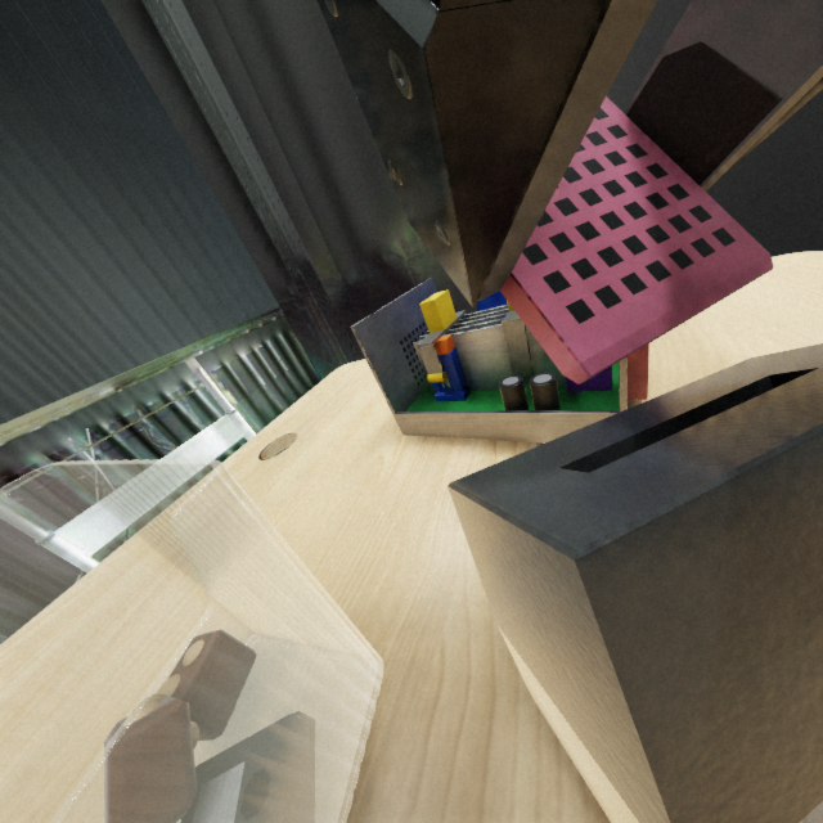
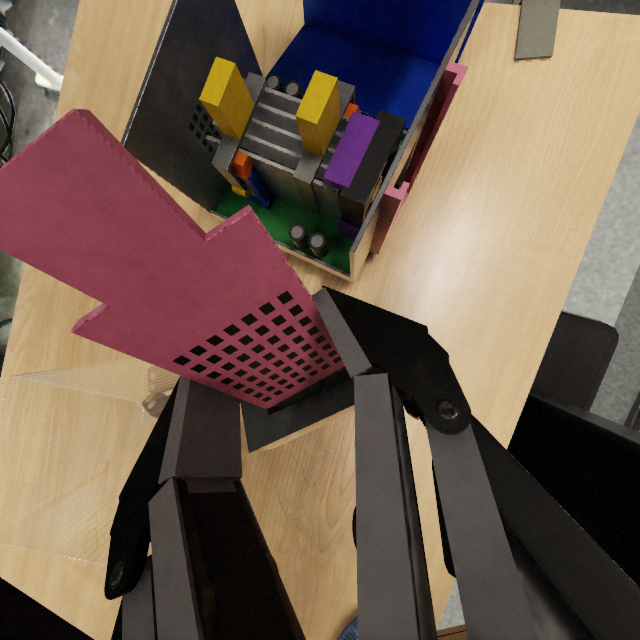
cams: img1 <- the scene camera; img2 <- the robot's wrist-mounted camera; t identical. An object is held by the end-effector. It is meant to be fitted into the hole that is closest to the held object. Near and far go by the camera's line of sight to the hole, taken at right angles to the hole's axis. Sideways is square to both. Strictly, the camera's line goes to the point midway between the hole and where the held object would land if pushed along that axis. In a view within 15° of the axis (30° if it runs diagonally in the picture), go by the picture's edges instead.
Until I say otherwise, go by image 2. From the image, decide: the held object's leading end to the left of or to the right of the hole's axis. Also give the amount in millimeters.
5 mm right
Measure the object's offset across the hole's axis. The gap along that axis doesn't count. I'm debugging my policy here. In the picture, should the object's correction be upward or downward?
Downward
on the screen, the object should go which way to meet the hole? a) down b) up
a
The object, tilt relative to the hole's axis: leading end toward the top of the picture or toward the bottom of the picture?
Down
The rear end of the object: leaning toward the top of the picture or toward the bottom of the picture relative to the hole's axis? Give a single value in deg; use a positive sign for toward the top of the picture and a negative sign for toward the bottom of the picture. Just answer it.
8.1
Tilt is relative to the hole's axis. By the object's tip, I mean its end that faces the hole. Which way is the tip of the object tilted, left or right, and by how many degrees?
Right, 12.6 degrees
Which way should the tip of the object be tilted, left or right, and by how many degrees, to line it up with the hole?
Left, 12.6 degrees
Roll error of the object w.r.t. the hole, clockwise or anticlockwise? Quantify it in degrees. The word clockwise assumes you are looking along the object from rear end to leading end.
0.9 deg anticlockwise
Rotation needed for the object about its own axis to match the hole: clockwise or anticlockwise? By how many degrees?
0.9 deg clockwise
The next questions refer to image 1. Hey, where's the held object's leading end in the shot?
(684, 321)
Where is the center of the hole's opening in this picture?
(694, 415)
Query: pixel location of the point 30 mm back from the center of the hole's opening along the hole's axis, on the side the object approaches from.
(639, 272)
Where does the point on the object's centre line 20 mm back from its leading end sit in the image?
(618, 248)
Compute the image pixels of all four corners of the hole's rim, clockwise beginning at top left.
(558, 468), (770, 374), (820, 367), (588, 472)
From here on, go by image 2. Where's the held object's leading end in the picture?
(309, 382)
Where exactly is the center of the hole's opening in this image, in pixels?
(309, 390)
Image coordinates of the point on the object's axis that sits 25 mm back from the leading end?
(286, 365)
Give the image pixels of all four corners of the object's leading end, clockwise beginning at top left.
(268, 402), (351, 355), (354, 361), (269, 409)
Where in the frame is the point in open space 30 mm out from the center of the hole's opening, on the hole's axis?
(294, 380)
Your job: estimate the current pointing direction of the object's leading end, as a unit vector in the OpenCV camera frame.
[0.41, 0.55, 0.73]
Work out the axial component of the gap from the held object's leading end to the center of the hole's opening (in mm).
18
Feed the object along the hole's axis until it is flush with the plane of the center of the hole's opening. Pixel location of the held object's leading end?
(316, 388)
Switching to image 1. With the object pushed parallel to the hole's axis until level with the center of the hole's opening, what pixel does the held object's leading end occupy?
(717, 407)
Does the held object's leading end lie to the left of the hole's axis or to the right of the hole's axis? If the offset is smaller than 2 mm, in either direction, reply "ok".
Right
